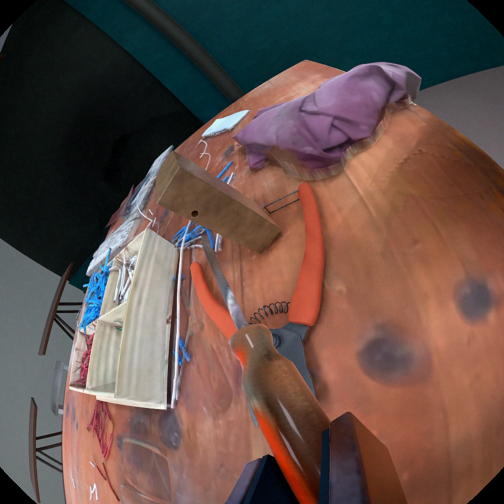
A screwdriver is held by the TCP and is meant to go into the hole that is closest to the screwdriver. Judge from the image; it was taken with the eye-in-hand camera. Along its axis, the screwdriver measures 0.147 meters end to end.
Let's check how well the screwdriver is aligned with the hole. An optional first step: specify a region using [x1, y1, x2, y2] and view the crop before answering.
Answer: [140, 180, 240, 280]
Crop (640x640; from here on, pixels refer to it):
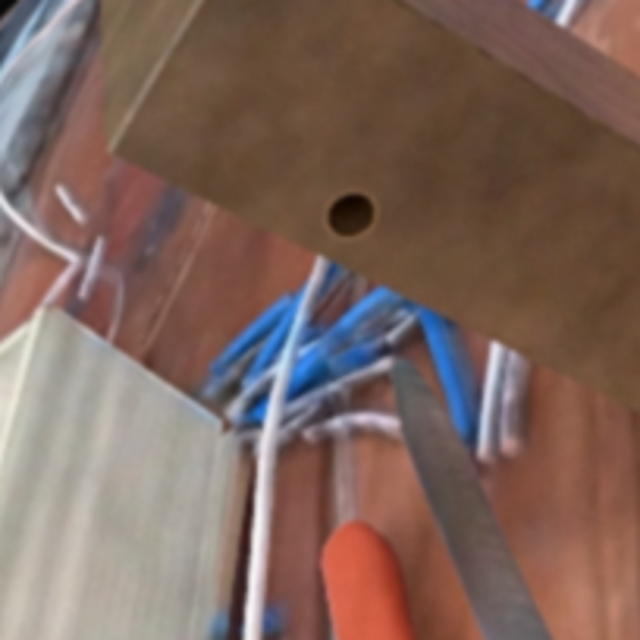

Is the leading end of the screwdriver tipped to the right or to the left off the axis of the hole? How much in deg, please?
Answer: left, 1 degree

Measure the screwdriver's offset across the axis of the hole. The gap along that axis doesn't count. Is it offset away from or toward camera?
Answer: Toward

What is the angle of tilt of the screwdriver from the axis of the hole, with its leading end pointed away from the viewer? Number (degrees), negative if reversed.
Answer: 1
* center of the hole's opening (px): (351, 215)
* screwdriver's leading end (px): (403, 370)
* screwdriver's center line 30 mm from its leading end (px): (496, 583)
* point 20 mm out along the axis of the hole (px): (387, 304)
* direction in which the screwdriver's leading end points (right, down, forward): [-0.39, -0.55, 0.74]
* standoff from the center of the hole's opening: 3.4 cm
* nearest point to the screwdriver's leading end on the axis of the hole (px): (419, 381)
